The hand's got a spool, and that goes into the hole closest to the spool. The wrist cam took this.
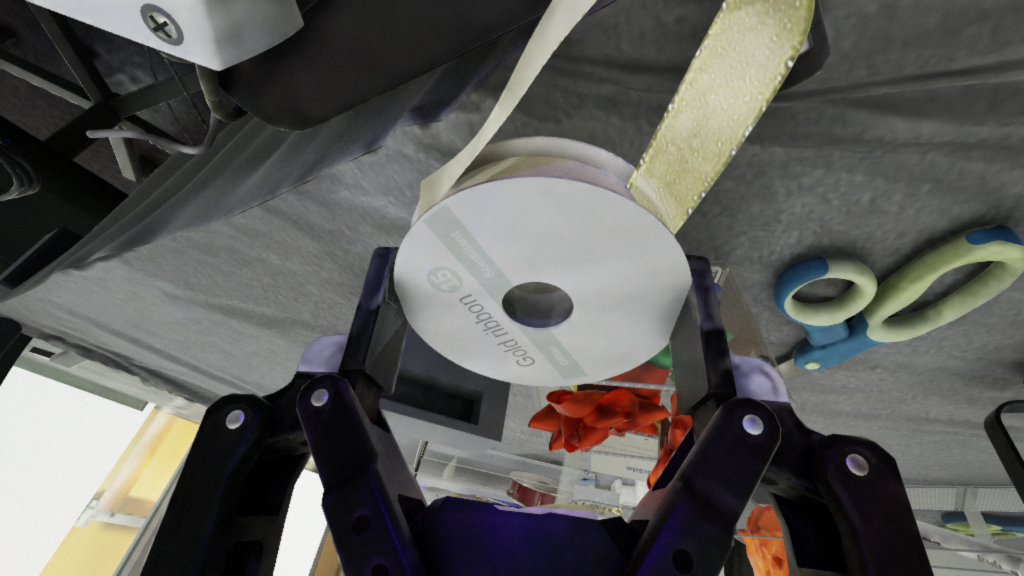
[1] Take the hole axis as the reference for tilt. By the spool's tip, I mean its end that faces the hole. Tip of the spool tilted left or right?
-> Right

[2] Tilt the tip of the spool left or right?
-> Left

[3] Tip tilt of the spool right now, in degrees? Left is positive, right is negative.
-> -5°

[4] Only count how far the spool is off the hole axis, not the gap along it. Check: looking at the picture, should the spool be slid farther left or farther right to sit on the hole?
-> Farther left

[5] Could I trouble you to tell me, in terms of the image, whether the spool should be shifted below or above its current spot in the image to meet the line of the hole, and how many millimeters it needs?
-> Above, 18 mm

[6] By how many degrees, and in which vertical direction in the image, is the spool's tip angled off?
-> 11° down

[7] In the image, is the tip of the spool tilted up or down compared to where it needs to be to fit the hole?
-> down
